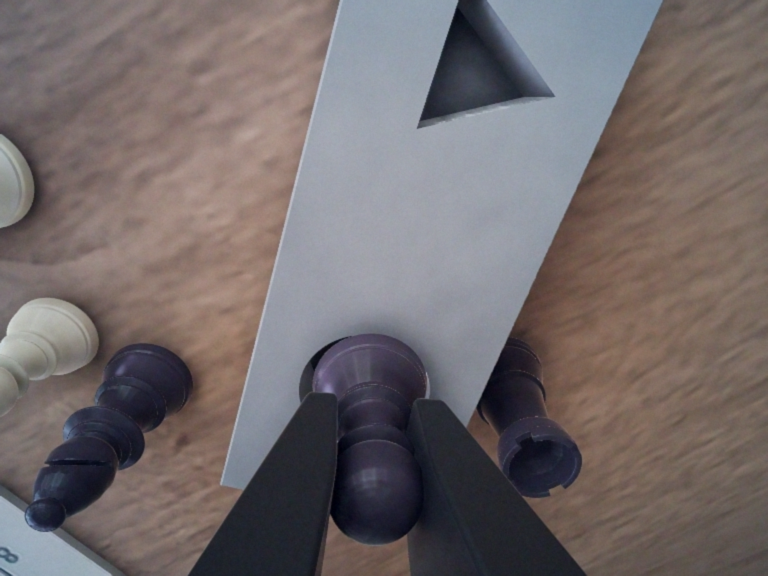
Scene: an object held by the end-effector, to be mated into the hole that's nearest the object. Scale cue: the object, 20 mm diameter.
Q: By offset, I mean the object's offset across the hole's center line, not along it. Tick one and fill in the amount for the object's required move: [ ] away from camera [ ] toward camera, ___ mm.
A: Away from camera, 3.8 mm
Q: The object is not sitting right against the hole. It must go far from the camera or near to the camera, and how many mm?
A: Far from the camera, by 3.8 mm.
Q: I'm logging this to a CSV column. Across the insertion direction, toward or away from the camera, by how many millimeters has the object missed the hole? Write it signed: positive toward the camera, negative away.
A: 3.8
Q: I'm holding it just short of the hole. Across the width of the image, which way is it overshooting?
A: To the right.
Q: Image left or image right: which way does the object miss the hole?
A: Image right
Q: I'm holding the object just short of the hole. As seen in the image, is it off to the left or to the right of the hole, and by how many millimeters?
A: To the right, 1.0 mm
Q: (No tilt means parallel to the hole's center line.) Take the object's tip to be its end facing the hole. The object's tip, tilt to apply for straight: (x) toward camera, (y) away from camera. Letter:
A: x
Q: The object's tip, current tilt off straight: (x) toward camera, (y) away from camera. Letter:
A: y
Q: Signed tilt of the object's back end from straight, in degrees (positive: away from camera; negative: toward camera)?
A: -3°
